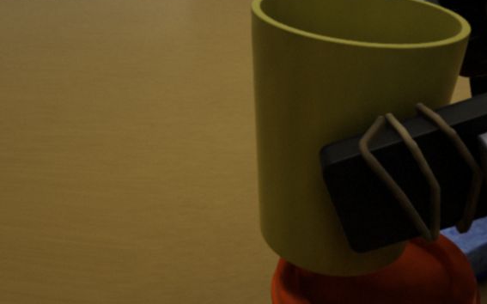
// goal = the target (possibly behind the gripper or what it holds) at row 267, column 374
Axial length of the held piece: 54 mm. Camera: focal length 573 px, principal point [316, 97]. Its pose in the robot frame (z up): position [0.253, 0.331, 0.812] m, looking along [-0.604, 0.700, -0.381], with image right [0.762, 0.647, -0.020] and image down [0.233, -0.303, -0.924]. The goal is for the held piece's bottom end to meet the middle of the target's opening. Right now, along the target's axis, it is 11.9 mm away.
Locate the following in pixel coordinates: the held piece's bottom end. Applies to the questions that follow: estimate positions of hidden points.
[333, 227]

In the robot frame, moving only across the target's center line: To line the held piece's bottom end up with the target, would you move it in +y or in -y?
+y

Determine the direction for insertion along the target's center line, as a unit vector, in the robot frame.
[0.00, 0.00, -1.00]

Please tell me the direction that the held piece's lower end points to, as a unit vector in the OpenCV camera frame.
[-0.09, 0.92, 0.39]

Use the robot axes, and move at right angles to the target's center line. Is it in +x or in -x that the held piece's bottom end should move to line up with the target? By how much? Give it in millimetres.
+x, 8.0 mm

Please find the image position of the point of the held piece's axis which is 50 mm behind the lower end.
[358, 29]

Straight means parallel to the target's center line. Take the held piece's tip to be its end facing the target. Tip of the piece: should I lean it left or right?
Right.

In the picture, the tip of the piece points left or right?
left

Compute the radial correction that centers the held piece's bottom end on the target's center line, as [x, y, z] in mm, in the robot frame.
[8.0, 6.1, 0.0]

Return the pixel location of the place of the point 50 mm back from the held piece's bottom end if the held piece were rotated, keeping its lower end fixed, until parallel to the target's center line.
[331, 27]

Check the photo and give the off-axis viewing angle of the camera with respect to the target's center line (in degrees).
51°

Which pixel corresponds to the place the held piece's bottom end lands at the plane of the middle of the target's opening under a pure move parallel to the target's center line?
[334, 267]
